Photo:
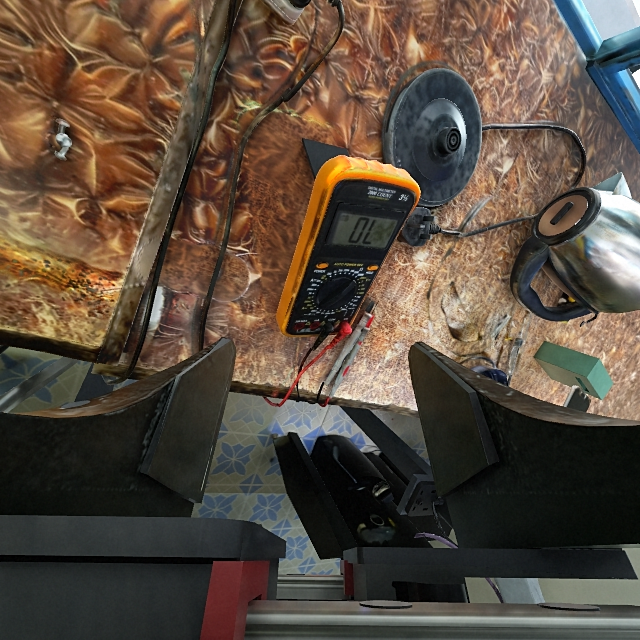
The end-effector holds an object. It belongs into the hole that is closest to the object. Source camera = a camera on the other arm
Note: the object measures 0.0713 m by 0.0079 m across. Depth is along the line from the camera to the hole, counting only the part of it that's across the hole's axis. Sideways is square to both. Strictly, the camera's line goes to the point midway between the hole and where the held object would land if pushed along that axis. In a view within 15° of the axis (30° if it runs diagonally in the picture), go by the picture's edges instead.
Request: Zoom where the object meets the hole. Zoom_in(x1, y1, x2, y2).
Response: zoom_in(530, 340, 630, 440)
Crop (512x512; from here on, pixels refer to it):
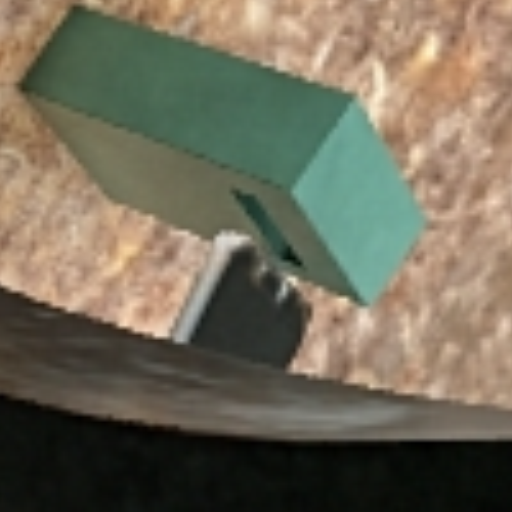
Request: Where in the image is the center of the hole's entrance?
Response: (268, 229)
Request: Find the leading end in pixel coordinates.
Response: (269, 267)
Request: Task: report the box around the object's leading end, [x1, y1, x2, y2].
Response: [226, 228, 313, 305]
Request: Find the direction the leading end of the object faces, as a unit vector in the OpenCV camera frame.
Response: [0.52, -0.85, 0.11]
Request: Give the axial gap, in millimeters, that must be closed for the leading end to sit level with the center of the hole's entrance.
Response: 18.7 mm
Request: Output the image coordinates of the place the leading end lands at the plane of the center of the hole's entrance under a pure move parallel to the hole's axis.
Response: (298, 225)
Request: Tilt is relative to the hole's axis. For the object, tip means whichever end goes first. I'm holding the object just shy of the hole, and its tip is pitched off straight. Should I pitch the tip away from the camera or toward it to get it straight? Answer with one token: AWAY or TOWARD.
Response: TOWARD
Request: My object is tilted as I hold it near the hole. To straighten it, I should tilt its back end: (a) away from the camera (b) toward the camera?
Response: a
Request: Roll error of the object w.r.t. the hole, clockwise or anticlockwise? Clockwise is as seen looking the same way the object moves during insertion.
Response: anticlockwise
